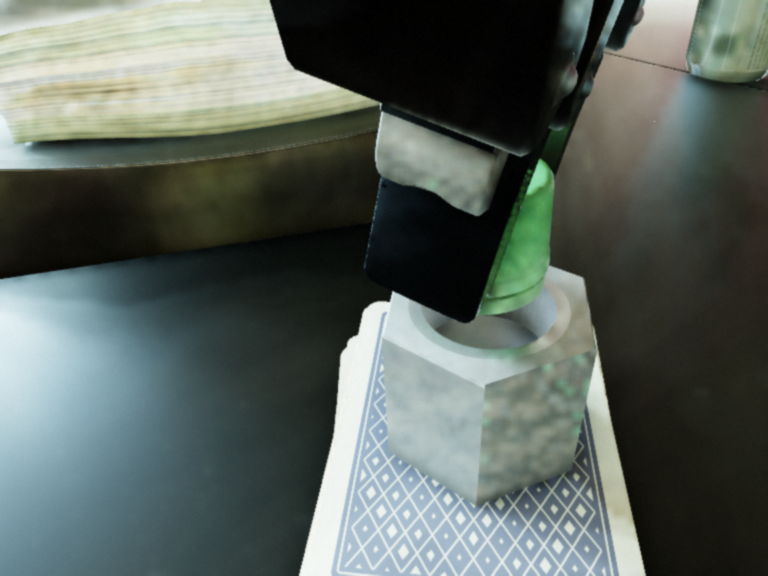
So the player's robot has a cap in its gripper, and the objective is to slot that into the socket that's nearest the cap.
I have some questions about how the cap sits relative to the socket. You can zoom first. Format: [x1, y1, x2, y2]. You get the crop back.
[360, 200, 640, 480]
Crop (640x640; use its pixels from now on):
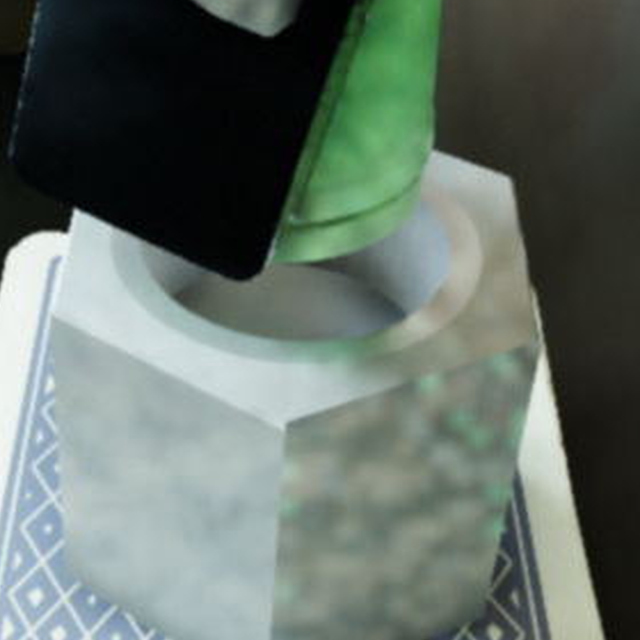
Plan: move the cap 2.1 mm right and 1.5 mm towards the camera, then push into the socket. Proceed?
Yes. It's already straight, so go ahead.
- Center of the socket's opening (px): (292,238)
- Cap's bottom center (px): (272,175)
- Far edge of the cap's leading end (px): (278,99)
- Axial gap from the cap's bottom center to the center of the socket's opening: 5.6 mm
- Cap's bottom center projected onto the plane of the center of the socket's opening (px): (269,226)
